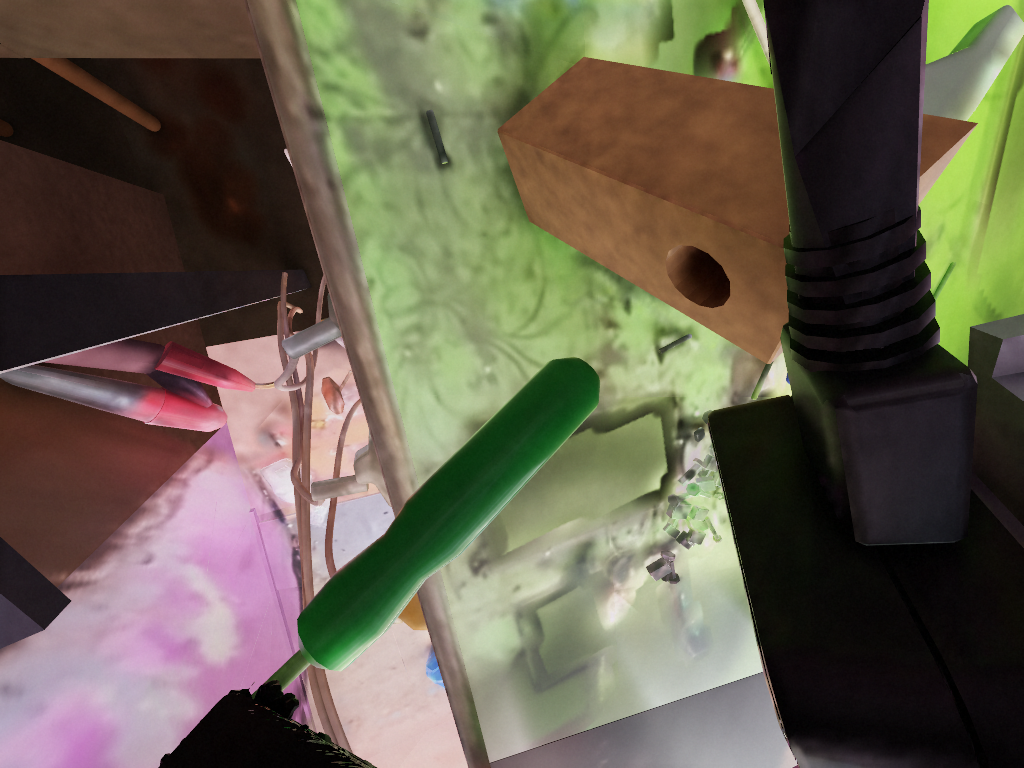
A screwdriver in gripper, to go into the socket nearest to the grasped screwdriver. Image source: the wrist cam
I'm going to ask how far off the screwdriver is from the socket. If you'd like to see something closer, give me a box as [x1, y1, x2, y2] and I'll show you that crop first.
[440, 140, 830, 530]
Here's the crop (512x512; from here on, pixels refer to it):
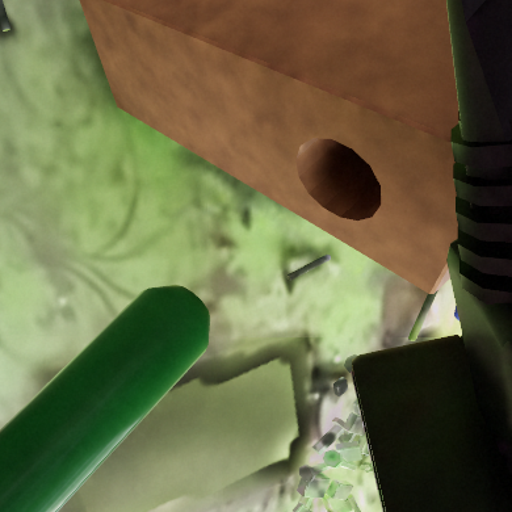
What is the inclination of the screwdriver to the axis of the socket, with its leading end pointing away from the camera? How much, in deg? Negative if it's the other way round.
13
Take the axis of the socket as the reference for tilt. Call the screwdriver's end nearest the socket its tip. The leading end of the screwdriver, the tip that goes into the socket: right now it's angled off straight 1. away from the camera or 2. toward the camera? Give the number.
1
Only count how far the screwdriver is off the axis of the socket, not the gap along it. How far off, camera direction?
8.1 mm too far from the camera.
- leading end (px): (189, 304)
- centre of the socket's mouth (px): (335, 181)
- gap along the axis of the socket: 33.7 mm
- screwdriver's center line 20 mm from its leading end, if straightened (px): (114, 372)
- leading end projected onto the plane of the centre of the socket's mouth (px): (312, 193)
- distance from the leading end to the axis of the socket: 8.2 mm
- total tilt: 14°
